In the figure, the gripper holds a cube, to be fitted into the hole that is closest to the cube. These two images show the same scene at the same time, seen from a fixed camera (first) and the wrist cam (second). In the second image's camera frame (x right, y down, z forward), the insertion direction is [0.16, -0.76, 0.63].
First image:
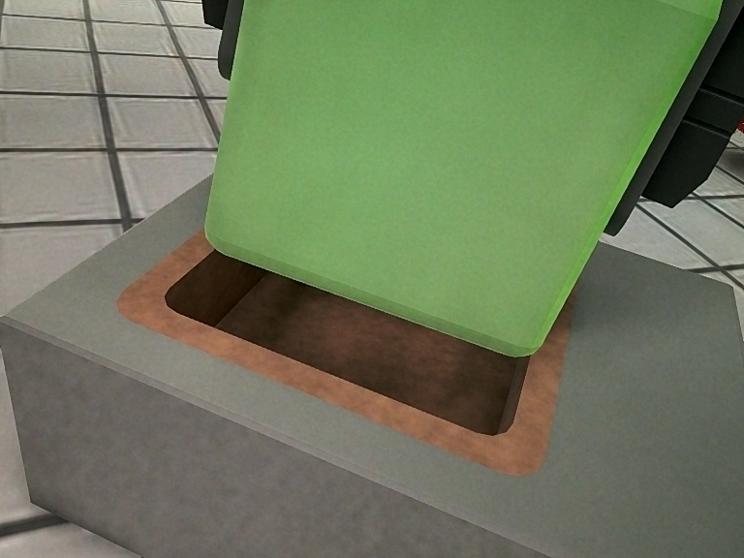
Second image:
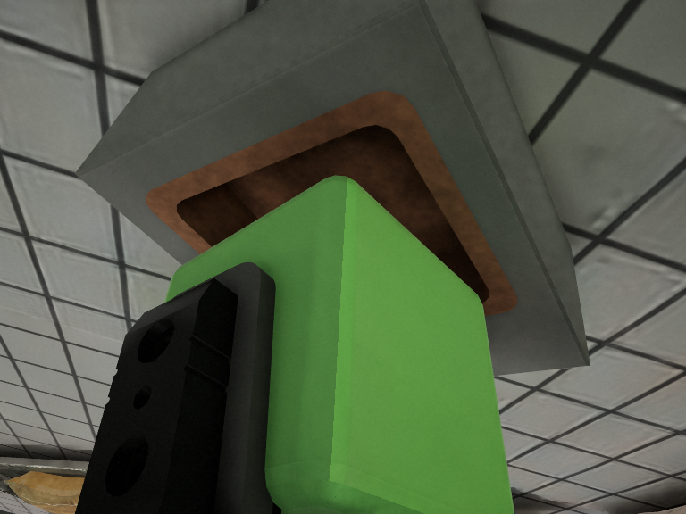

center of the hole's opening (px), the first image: [383, 276]
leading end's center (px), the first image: [390, 239]
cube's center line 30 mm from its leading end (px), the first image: [451, 65]
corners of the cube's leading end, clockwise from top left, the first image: [295, 148], [523, 229], [528, 370], [198, 252]
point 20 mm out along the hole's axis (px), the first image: [406, 174]
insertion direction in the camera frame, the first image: [-0.18, 0.80, 0.57]
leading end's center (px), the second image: [330, 280]
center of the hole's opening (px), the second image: [336, 255]
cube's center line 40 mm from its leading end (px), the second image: [316, 474]
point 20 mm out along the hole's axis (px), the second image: [319, 329]
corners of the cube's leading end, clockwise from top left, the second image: [173, 266], [341, 163], [482, 295], [323, 353]
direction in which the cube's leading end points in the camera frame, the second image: [0.04, -0.78, 0.62]
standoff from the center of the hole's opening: 7.7 mm
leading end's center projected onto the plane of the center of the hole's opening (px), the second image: [336, 254]
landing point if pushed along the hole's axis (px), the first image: [381, 275]

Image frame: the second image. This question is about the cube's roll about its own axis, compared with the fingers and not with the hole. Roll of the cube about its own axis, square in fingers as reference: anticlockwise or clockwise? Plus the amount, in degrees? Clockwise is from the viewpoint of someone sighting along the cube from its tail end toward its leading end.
anticlockwise, 8 degrees

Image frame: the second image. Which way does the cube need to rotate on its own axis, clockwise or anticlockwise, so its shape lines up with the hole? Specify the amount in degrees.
clockwise, 9 degrees

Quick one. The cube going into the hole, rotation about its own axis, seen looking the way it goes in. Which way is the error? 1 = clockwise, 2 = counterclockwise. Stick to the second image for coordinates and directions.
2

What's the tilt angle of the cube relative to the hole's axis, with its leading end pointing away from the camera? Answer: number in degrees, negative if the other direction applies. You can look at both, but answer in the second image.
0

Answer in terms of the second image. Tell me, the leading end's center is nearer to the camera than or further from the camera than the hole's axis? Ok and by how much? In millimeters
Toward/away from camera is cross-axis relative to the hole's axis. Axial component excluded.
nearer, 0.3 mm

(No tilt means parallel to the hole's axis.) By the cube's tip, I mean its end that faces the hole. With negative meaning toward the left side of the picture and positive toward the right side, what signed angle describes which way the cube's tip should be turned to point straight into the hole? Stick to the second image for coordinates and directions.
+7°

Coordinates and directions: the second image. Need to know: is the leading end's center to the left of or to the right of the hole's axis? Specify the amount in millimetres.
left, 0.1 mm

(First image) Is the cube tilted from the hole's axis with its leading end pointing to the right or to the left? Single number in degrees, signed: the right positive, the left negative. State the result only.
-6

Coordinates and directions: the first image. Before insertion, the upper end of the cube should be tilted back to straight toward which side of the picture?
Left
